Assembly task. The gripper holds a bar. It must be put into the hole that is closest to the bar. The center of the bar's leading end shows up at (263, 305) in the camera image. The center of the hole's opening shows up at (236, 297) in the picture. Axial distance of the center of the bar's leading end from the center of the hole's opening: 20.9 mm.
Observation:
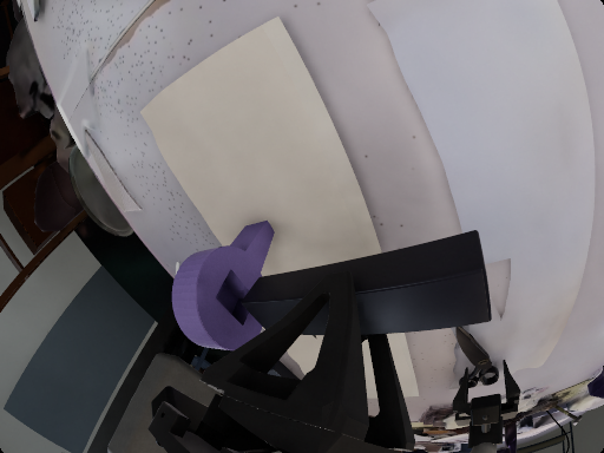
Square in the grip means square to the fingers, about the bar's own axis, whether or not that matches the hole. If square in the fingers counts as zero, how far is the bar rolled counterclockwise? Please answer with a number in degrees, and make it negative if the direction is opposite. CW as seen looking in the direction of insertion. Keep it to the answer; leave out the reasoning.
-6

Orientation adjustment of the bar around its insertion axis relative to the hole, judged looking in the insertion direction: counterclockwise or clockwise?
counterclockwise

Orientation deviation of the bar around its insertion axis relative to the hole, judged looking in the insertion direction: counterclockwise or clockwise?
clockwise

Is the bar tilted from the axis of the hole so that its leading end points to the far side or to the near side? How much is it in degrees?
14 degrees to the far side

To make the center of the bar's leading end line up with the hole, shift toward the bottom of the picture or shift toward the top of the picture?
Up

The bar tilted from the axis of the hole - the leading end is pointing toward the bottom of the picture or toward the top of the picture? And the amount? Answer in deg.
0 degrees

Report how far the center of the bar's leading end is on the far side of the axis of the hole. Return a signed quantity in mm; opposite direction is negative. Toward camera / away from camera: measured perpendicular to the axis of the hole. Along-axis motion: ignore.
5.2

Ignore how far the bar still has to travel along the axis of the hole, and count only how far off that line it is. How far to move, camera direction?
5.2 mm toward the camera.
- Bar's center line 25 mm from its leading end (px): (288, 304)
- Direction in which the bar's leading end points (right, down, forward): [-0.75, 0.25, 0.61]
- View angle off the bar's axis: 40 degrees
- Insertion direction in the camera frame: [-0.89, 0.20, 0.42]
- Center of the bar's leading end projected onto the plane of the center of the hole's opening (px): (241, 306)
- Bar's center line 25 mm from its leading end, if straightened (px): (293, 303)
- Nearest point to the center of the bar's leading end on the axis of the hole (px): (258, 296)
